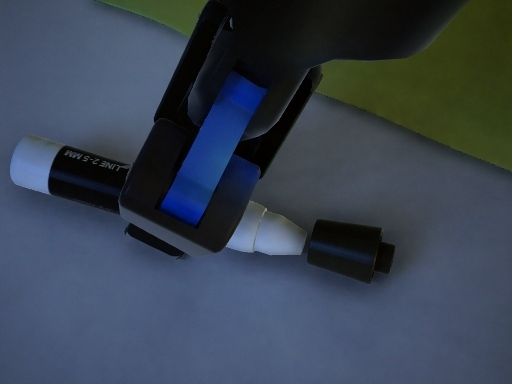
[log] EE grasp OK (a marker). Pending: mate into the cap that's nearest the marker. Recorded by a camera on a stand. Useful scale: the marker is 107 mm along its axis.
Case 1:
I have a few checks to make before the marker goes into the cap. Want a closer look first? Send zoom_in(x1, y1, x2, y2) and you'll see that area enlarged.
zoom_in(210, 160, 340, 290)
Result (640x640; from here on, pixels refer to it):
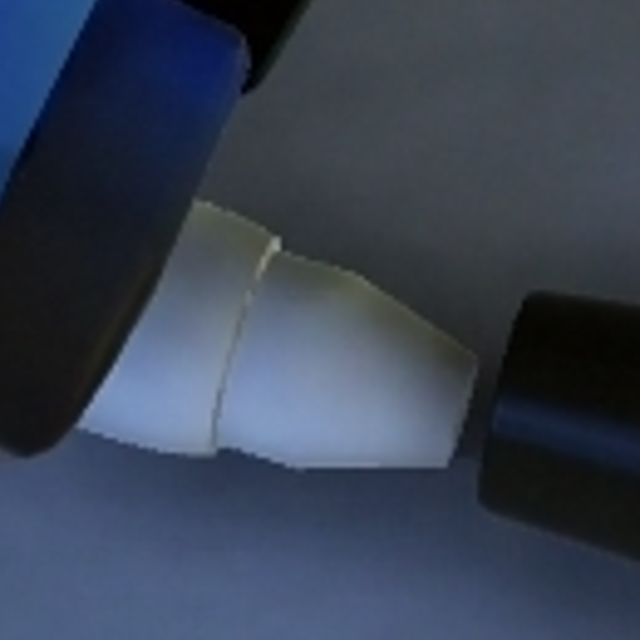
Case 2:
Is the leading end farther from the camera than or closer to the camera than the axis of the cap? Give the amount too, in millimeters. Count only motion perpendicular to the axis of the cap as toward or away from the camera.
Unclear from this view: somewhere between 3.0 mm closer and 10.0 mm farther. A closer look or another angle would help.
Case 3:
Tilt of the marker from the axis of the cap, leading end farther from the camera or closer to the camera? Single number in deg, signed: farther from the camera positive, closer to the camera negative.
+3.3
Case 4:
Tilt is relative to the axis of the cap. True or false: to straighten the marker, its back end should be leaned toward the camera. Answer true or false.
false
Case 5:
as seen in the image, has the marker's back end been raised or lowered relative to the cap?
it's been raised.
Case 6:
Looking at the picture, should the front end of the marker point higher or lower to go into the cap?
higher
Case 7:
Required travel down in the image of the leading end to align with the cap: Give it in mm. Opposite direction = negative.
-1.5
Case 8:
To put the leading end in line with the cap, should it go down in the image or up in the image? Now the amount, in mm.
1.5 mm up
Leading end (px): x=462, y=411
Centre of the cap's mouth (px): x=506, y=399
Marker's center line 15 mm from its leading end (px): x=260, y=350
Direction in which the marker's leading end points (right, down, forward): [0.95, 0.28, -0.14]
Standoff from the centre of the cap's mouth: 3.1 mm
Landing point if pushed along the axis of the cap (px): x=505, y=421
